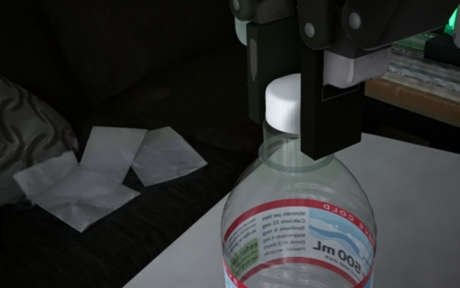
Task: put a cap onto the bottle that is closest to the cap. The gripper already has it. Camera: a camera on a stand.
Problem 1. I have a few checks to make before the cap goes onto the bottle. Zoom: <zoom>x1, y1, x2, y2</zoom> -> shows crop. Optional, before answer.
<zoom>230, 60, 380, 210</zoom>
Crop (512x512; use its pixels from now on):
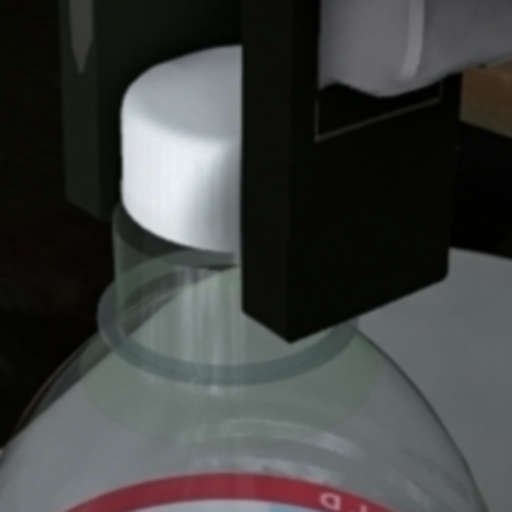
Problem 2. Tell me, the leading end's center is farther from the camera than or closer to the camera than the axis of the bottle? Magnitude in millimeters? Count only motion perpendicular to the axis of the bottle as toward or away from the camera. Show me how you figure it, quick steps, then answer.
Leading end at (251, 189), bottle at (226, 305)
Gap along the axis ≈ 12.9 mm
Pushed straight on, it lands at (252, 295)
Its miss has a component of 9.2 px farther from the camera
Scale that way ≈ 4.67 px/mm
Offset = 9.2 / 4.67 = 2.0 mm
Final answer: 2.0 mm farther
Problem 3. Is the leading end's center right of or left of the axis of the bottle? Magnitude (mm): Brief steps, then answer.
Leading end at (251, 189), bottle at (226, 305)
Gap along the axis ≈ 12.9 mm
Pushed straight on, it lands at (252, 295)
Its miss has a component of 25.6 px right
Scale that way ≈ 9.3 px/mm
Offset = 25.6 / 9.3 = 2.8 mm
Final answer: 2.8 mm right
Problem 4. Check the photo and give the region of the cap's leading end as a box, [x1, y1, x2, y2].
[123, 133, 383, 253]
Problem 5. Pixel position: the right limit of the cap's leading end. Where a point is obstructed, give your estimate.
(383, 188)
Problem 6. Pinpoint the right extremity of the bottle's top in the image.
(359, 303)
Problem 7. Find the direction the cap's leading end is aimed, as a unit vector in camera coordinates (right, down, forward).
[0.07, 0.86, 0.50]
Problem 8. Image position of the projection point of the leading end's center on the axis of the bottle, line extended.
(225, 198)
